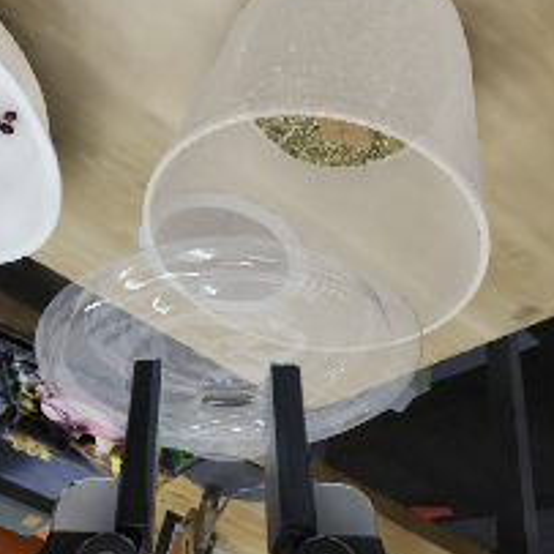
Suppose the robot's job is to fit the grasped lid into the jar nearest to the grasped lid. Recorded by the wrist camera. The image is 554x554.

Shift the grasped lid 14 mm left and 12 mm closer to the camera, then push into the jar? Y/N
No. That move goes the wrong way. Swing the grasped lid's back end 14° left, pivoting on its leading end. Shift the grasped lid 14 mm right and 12 mm closer to the camera. Then push it straight in.
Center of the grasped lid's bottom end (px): (227, 331)
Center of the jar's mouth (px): (303, 255)
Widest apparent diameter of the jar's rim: 335 px
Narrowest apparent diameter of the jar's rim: 227 px
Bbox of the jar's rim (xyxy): [150, 116, 480, 348]
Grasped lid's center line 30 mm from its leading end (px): (229, 443)
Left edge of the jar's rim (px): (148, 217)
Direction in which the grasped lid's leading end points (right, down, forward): [0.00, -0.77, 0.64]
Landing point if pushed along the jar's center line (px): (245, 271)
